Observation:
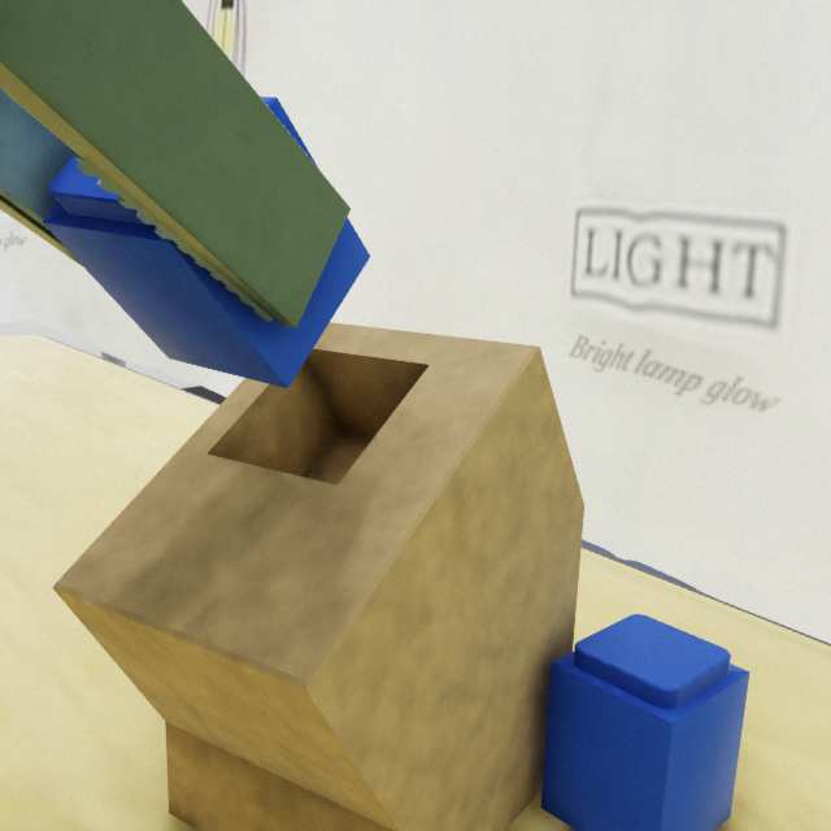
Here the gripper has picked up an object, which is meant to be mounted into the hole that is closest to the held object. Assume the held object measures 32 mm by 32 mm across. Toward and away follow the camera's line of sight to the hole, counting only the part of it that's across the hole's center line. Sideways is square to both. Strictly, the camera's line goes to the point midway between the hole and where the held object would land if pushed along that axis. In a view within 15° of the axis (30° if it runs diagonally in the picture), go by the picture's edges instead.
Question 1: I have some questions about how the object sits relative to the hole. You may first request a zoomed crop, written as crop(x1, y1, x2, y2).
crop(80, 120, 520, 560)
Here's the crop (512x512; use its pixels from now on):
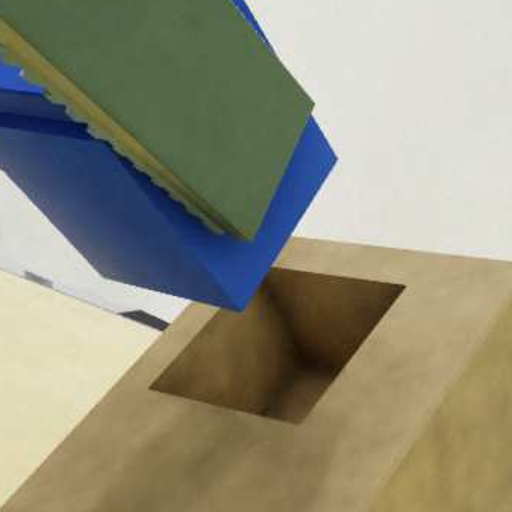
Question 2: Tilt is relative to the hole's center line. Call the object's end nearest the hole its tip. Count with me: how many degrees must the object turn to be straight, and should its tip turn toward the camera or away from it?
10 degrees, toward the camera.
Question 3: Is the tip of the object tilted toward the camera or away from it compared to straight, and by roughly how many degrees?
Away from the camera, 10°
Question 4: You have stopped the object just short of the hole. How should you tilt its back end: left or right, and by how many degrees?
Right, 9°
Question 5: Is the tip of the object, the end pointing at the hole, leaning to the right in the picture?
Yes
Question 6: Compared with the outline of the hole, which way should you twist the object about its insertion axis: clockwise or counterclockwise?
Twist it counterclockwise.
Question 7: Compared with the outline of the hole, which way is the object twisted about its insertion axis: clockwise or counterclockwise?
It's twisted clockwise.
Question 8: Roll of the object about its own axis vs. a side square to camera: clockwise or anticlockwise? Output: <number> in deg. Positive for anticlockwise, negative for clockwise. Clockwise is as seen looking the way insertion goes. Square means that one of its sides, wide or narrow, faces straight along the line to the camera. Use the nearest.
30
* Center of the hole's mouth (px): [277, 337]
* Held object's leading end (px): [219, 219]
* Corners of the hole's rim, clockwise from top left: [258, 265], [407, 285], [299, 425], [147, 389]
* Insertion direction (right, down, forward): [0.30, 0.73, 0.61]
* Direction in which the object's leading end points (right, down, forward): [0.36, 0.55, 0.75]
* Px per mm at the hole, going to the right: 5.5
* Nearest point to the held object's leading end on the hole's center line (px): [219, 220]
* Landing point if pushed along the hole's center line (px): [276, 336]
